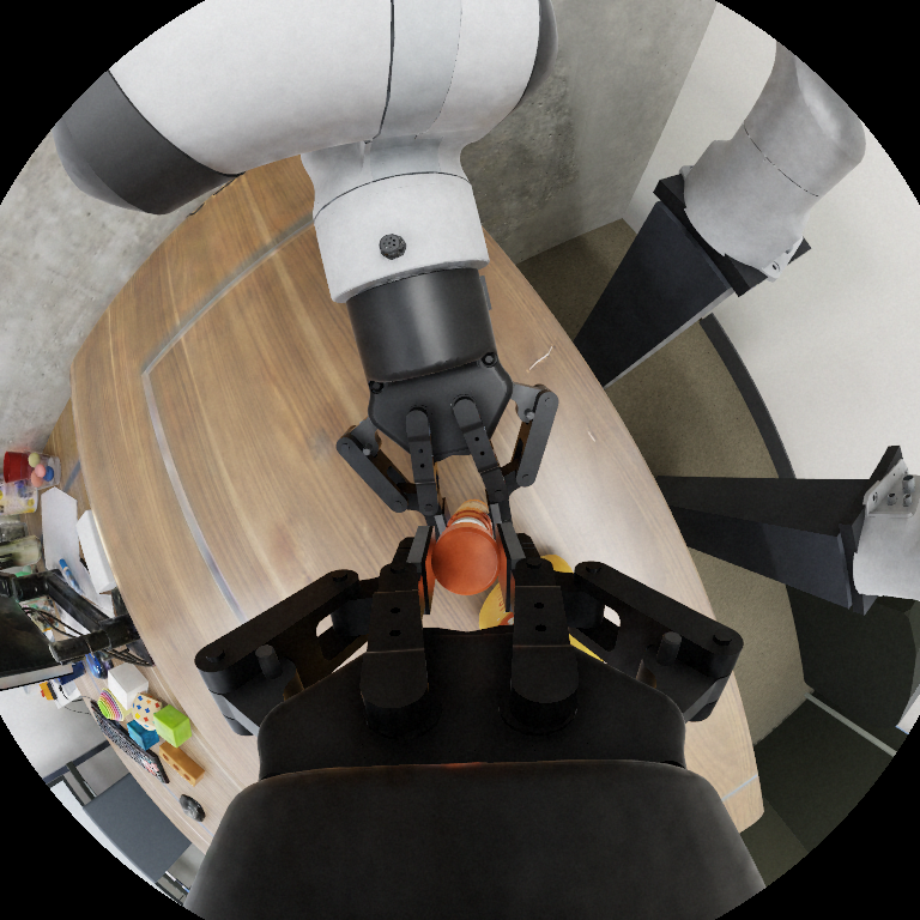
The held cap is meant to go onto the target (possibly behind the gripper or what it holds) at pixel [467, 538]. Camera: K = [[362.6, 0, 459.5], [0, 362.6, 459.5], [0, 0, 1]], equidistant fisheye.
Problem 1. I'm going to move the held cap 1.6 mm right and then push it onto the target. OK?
No. That move goes the wrong way. Tilt the held cap's rear end 5 degrees left and 3 degrees down in the image, pivoting on its leading end. Move the held cap 1.6 mm left. Then guide it straight on.

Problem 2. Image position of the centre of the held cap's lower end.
(465, 551)

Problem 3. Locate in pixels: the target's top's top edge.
(467, 517)

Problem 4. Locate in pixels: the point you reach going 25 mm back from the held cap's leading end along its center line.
(466, 562)

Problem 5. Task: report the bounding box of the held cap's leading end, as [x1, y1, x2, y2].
[435, 521, 496, 581]

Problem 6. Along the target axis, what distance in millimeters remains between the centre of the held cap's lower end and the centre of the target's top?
Can't tell exactly from nearly end-on: about 17 to 37 mm. A look from the side would help.

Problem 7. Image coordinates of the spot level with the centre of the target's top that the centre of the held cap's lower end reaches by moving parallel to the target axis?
(470, 538)
